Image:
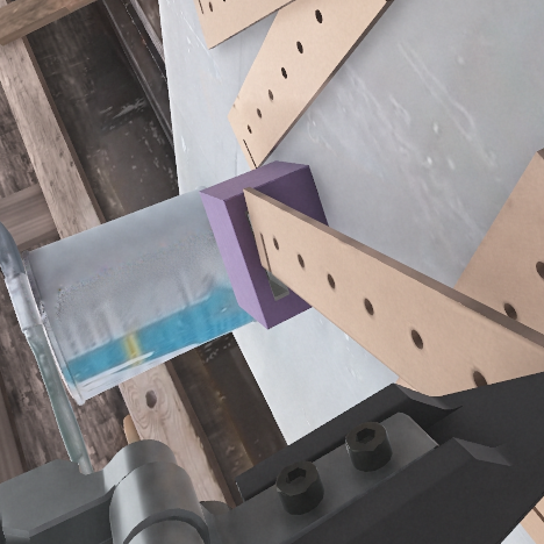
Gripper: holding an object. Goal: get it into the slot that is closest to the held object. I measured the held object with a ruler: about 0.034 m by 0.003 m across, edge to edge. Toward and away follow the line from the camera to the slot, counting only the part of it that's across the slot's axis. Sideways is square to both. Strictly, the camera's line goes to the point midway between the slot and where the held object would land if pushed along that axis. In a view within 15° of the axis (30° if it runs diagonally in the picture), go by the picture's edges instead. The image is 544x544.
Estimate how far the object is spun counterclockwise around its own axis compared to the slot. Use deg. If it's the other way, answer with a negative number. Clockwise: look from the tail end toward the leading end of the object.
-4
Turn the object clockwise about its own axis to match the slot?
no
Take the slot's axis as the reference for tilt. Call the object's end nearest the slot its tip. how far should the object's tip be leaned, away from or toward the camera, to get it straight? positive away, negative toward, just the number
+2°
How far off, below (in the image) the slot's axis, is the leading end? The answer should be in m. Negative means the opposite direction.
-0.0078
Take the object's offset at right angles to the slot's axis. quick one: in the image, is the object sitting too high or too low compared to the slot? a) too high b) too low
a
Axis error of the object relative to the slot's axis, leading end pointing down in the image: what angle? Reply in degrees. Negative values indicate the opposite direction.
-4
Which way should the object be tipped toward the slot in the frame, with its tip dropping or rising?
dropping
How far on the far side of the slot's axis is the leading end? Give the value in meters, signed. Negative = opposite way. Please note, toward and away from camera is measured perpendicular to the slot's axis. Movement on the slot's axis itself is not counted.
-0.0104
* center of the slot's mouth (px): [267, 253]
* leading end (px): [255, 226]
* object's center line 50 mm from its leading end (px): [303, 258]
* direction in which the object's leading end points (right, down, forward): [-0.40, -0.06, 0.91]
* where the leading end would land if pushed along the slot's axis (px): [254, 226]
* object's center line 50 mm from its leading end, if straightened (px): [302, 247]
